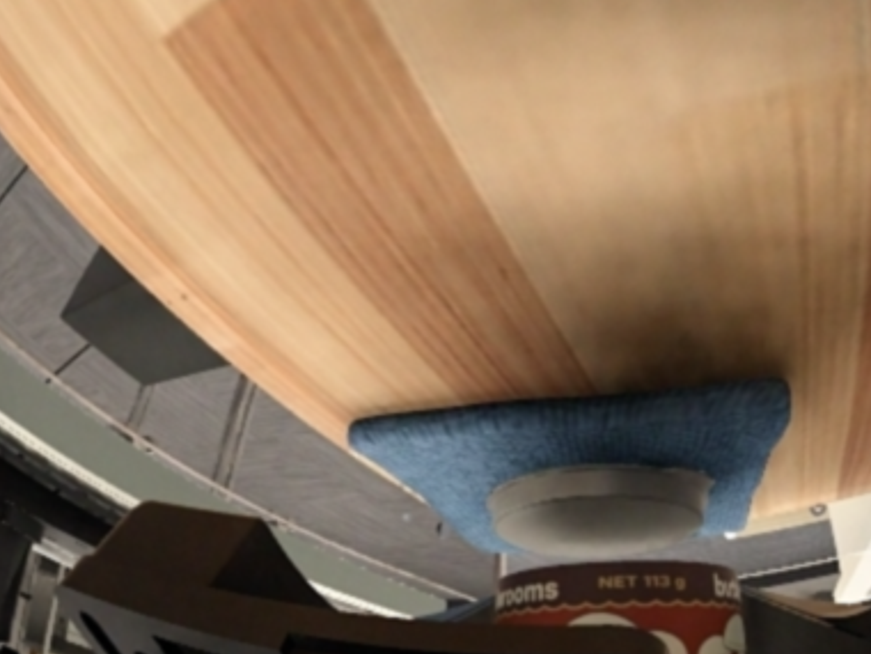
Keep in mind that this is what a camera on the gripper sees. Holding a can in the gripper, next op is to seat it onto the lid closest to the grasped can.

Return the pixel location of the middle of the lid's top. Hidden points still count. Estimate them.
(598,532)
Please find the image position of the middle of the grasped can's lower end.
(617,588)
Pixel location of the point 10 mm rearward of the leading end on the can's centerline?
(618,623)
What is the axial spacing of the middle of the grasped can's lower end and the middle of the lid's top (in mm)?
18.7 mm
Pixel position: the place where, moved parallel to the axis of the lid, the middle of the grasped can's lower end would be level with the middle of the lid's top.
(614,524)
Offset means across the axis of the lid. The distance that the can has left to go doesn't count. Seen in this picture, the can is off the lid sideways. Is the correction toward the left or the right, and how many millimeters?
Toward the left, 4.7 mm
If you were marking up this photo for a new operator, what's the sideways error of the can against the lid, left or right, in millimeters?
Right, 4.7 mm
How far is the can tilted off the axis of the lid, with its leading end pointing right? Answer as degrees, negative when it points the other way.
1
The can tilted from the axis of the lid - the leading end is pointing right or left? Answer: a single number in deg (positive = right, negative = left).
1
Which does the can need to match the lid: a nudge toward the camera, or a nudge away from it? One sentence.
It needs a nudge away from the camera.
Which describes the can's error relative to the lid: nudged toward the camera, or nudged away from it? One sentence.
It's nudged toward the camera.
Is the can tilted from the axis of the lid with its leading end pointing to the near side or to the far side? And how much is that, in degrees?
0°
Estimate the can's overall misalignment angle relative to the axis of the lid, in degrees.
1°
